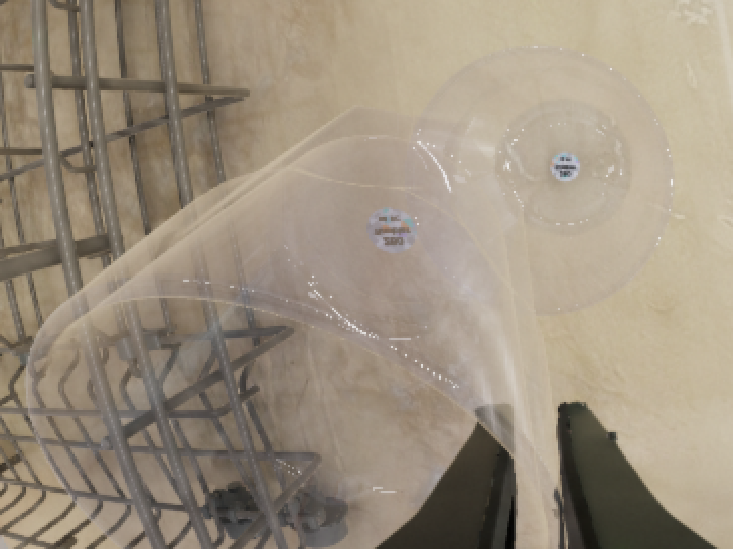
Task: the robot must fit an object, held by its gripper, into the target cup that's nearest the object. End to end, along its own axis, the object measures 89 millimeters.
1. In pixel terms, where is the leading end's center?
(394, 224)

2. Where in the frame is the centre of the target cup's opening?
(534, 182)

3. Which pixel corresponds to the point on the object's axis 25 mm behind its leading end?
(370, 279)

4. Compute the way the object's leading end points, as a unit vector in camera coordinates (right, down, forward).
[0.04, -0.51, 0.86]

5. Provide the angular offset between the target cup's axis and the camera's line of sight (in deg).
10

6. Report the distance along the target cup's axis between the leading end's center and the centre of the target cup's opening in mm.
Unclear from nearly end-on: roughly 37 to 57 mm. A side view would settle it.

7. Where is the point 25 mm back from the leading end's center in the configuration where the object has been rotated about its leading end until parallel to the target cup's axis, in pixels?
(352, 242)

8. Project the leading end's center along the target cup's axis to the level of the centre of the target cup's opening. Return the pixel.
(441, 205)

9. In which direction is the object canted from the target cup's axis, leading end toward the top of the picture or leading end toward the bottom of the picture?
up

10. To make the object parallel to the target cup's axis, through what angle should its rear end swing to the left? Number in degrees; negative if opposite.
7

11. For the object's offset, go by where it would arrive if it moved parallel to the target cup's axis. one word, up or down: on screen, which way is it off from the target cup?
down

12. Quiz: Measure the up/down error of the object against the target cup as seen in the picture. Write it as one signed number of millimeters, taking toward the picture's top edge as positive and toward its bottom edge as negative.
-7 mm

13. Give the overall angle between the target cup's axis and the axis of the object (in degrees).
21
